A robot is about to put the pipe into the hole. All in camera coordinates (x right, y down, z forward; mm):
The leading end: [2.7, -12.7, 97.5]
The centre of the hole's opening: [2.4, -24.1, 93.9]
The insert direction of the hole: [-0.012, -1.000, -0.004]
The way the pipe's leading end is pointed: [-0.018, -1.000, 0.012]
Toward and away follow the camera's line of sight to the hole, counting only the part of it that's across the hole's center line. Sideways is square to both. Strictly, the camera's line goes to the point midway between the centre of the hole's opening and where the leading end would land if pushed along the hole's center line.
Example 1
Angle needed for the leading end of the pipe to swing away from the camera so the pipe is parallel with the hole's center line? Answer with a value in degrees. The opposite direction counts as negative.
-1

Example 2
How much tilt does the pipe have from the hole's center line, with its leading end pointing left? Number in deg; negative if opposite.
0

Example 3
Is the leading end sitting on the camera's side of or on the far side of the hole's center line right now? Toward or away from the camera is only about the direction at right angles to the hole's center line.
far side

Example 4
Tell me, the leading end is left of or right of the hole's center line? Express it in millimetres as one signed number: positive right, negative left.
+0.1
